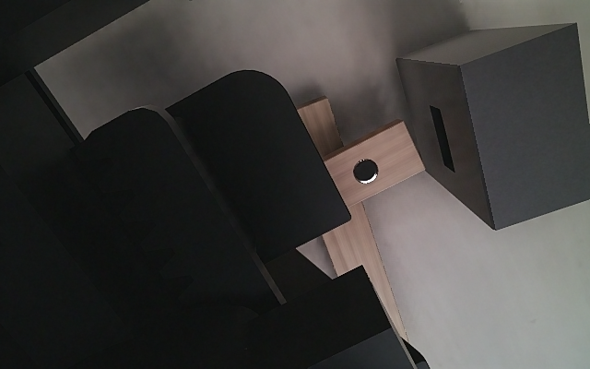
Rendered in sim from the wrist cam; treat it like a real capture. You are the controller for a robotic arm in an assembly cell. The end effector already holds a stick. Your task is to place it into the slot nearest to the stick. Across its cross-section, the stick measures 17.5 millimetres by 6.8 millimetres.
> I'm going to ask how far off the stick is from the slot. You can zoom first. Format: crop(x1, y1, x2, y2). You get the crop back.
crop(270, 20, 490, 240)
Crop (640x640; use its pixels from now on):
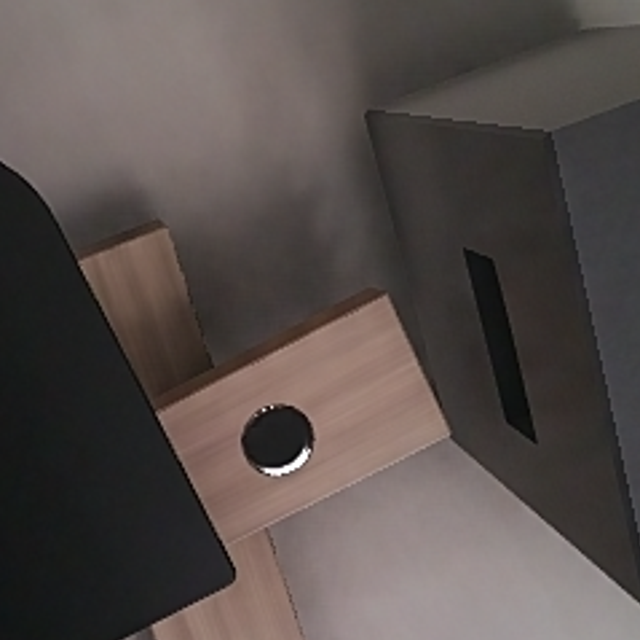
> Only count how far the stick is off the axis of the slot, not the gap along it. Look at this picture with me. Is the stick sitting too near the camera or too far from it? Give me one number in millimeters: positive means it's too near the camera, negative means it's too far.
-12.9 mm
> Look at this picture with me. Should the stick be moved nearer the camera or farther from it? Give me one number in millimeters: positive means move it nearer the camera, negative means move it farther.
+12.9 mm
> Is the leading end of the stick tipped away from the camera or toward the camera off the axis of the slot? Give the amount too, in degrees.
1° toward
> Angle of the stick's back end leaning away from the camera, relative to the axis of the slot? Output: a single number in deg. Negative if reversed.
+1
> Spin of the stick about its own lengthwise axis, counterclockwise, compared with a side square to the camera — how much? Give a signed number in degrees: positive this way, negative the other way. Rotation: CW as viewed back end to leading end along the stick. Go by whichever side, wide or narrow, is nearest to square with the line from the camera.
-16
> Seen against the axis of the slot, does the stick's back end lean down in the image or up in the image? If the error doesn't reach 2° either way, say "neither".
Down
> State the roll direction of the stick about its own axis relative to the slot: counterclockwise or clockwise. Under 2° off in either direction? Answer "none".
Counterclockwise
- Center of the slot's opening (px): (500, 346)
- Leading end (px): (412, 359)
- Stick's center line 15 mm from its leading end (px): (288, 422)
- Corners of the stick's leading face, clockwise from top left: (372, 284), (388, 290), (453, 434), (434, 422)
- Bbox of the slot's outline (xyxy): [462, 247, 539, 446]
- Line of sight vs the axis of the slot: 74°
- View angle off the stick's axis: 79°
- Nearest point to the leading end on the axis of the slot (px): (445, 365)
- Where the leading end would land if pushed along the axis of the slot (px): (462, 341)
